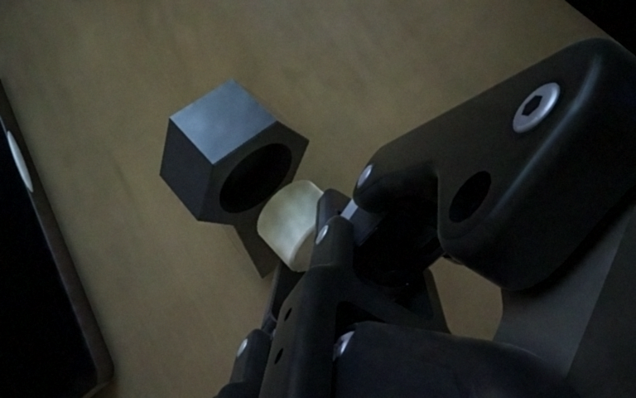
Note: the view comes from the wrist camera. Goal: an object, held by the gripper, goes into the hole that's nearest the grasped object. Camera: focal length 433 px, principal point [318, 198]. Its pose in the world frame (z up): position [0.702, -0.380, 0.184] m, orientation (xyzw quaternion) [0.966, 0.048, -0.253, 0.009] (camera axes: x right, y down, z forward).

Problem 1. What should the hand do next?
Swing the object's rear end 6.6° further from the camera, pivoting on its leading end. Move the object 13 mm nearer to the camera. Then push it straight in.

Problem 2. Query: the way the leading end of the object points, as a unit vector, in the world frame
[-0.85, 0.52, -0.10]

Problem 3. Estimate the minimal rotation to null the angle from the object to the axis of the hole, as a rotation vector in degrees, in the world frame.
[3, 5, -4]

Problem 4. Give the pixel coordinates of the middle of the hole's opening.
[257, 179]

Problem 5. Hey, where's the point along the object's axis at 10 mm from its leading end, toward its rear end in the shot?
[305, 228]

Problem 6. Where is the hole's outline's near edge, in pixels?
[240, 161]

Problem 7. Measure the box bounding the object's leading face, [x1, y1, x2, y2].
[257, 180, 316, 239]

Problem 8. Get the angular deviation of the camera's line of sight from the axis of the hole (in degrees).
60.3°

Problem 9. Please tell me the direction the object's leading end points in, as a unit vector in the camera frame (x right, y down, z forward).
[-0.64, -0.59, 0.48]

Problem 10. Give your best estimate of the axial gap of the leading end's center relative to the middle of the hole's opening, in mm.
10 mm

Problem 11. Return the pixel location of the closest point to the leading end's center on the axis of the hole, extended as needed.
[276, 198]

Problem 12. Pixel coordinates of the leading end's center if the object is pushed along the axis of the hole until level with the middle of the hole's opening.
[270, 192]

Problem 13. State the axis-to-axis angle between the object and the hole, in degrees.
6.6°
